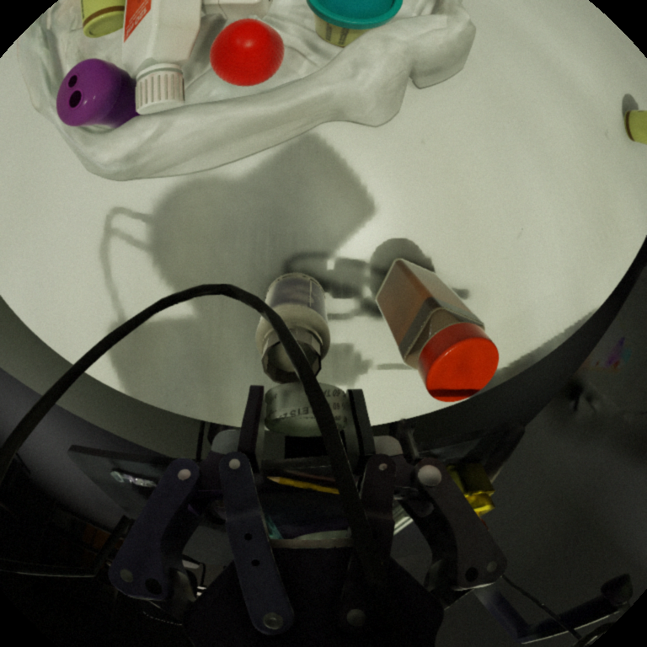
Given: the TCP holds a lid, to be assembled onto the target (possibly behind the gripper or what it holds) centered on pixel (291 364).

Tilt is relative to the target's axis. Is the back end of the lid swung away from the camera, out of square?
Yes

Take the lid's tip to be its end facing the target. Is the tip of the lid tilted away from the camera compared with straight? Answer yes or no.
no

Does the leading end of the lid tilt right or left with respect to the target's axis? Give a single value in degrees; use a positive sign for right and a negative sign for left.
-1
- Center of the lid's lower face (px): (305, 398)
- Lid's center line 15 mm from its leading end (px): (305, 427)
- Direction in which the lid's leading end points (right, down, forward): [-0.03, -0.81, 0.59]
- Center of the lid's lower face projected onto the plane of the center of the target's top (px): (305, 365)
